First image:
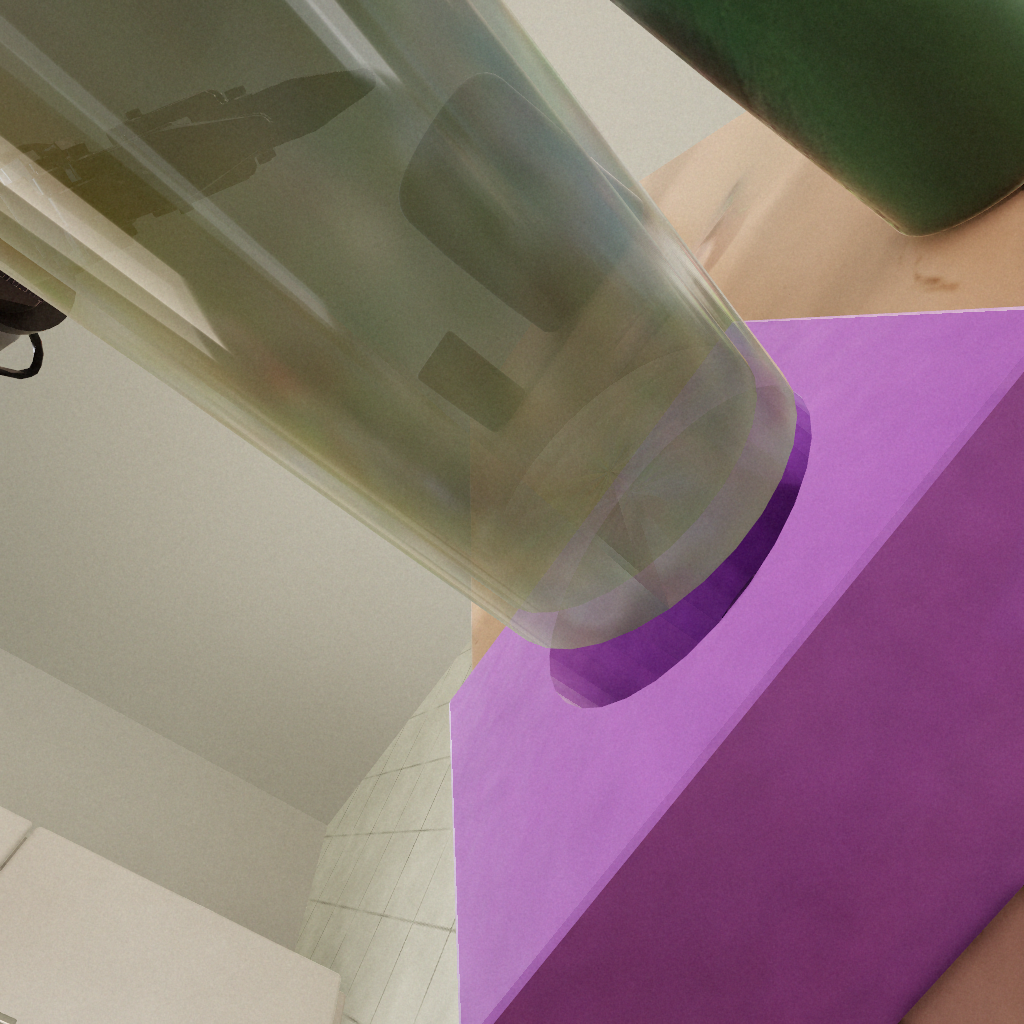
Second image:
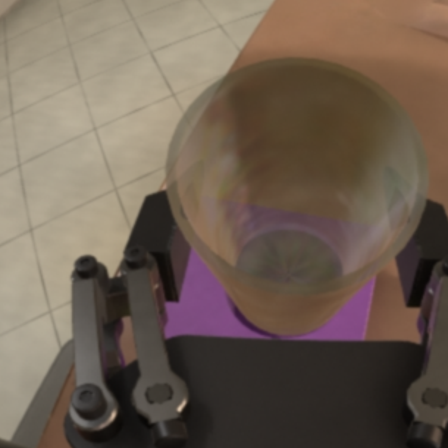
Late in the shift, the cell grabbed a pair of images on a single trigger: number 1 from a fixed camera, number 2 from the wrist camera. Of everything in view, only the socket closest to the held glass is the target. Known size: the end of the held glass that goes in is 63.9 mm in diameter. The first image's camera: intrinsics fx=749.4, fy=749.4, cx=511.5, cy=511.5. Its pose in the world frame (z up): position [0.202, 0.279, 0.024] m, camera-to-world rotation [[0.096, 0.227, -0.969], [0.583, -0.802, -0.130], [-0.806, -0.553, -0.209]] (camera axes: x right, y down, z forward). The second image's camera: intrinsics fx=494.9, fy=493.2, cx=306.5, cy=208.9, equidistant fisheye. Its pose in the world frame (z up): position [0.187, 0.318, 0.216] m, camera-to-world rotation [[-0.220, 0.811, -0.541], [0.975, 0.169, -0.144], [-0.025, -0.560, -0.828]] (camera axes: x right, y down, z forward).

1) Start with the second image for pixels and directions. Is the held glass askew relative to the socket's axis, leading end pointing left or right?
Left
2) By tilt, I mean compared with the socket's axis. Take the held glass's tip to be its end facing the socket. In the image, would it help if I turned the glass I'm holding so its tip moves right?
Yes
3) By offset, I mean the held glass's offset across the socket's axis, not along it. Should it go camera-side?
No.
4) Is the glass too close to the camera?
Yes.
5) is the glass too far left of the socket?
no
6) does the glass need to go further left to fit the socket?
yes
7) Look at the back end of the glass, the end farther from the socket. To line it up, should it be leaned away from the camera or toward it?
Away
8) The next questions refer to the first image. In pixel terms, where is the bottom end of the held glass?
(630, 492)
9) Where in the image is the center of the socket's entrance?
(662, 539)
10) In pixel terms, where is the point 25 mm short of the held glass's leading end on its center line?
(531, 397)
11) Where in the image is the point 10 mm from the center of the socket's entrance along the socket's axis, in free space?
(619, 508)
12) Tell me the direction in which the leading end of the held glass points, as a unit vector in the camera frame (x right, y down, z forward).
[0.69, 0.59, 0.41]
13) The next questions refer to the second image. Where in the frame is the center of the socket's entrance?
(284, 281)
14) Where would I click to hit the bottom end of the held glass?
(288, 277)
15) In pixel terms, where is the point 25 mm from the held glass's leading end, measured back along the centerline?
(289, 265)
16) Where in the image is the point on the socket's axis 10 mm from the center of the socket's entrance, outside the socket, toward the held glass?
(283, 273)
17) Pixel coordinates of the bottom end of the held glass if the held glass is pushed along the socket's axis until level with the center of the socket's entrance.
(289, 286)
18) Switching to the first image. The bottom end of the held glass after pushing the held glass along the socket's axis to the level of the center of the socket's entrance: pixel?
(678, 527)
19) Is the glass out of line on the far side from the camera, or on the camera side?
On the camera side, 2.4 mm.
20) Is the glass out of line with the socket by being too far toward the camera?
Yes
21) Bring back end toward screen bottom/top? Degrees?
Toward screen bottom, 6.9°
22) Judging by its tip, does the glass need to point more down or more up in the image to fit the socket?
up
